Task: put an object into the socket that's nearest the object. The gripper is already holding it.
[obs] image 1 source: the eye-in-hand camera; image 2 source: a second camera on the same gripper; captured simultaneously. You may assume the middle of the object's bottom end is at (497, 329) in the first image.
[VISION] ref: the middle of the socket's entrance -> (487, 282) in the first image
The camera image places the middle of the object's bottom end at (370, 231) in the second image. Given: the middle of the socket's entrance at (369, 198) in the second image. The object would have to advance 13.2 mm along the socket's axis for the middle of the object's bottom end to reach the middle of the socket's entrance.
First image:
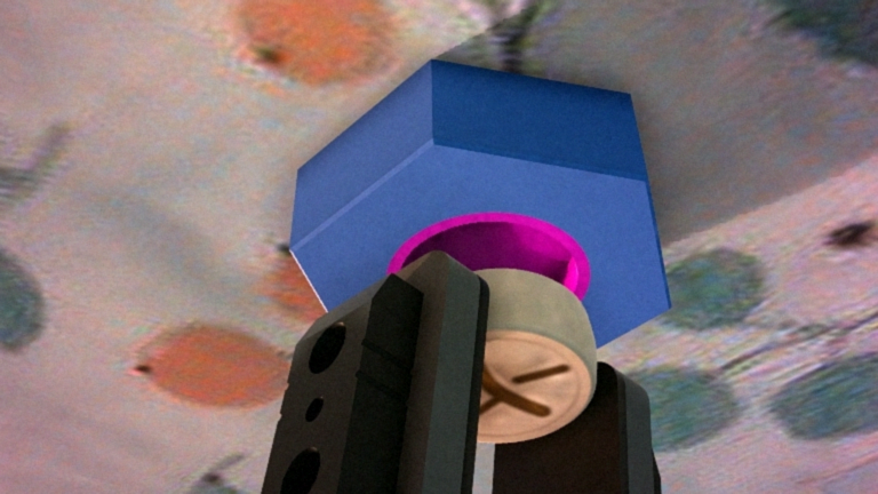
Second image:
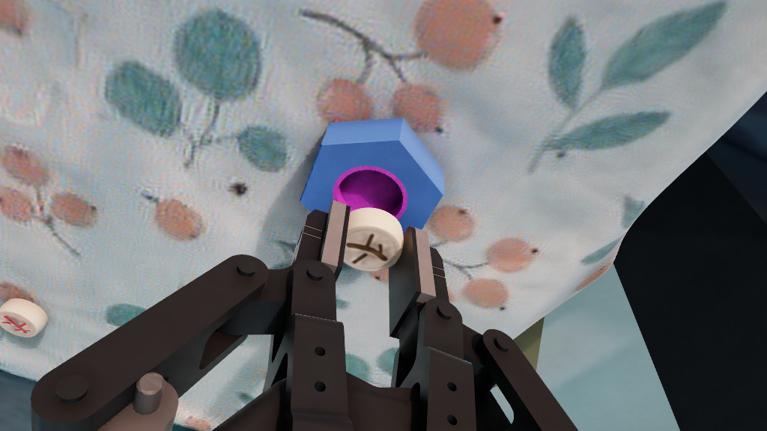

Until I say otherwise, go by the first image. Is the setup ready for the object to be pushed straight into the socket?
No. Swing the object's tail end 4.3 deg away from the viewer, pivoting on its leading end. Shift the object 0.9 mm to the left and 6.2 mm away from the viewer. Then push it straight in.
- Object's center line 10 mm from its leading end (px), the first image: (500, 389)
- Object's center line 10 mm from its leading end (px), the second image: (368, 249)
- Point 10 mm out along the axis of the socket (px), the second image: (366, 213)
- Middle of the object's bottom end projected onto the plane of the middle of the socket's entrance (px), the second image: (374, 210)
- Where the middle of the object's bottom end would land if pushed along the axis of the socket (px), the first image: (492, 254)
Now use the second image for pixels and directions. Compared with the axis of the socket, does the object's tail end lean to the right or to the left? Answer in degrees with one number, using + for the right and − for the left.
3.2
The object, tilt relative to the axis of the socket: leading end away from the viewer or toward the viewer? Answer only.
Toward
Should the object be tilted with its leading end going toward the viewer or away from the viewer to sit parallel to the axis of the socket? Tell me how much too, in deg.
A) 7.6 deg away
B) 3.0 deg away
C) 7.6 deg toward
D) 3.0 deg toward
B
